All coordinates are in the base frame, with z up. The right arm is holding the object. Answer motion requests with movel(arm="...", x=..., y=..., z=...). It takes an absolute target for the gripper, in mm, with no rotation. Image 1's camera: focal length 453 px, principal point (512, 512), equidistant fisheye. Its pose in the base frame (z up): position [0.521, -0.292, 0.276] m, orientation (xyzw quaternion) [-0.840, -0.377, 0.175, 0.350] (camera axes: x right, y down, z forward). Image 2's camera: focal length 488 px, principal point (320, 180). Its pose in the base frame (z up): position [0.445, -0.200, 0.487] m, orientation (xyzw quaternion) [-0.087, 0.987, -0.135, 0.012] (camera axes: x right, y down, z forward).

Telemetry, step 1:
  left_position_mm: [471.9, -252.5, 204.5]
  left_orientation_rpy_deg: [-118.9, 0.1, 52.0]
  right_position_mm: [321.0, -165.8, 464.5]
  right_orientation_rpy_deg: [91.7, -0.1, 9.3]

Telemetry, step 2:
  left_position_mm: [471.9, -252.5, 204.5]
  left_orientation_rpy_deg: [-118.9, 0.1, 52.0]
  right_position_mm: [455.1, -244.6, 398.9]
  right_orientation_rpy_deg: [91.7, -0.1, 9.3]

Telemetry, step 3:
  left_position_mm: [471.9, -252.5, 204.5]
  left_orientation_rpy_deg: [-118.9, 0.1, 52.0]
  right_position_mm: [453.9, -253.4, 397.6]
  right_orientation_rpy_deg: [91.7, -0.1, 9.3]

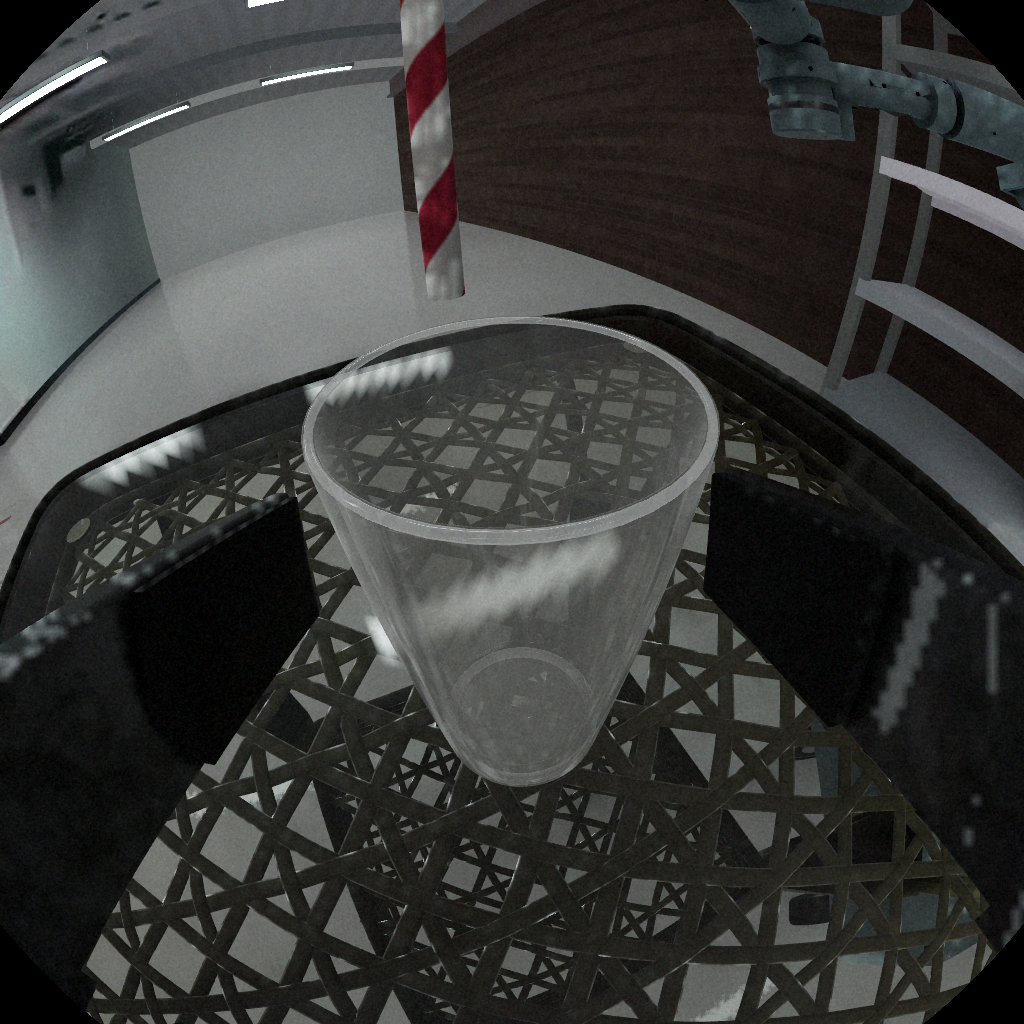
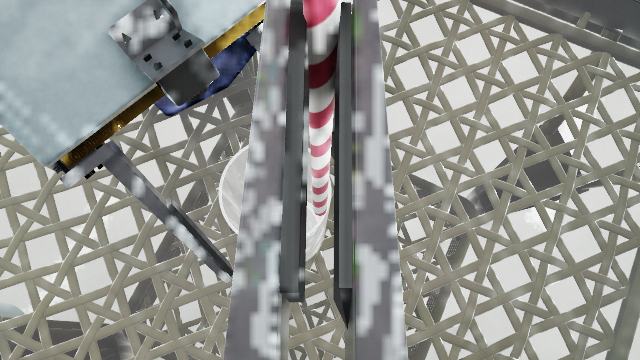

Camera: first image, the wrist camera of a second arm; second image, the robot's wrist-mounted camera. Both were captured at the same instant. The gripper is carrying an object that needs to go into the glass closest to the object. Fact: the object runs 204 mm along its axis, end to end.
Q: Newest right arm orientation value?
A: [91.7, -0.1, 9.3]

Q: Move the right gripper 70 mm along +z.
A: movel(arm="right", x=453.9, y=-253.4, z=467.6)

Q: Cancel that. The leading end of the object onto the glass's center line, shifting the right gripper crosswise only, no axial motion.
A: movel(arm="right", x=478.5, y=-260.3, z=397.6)
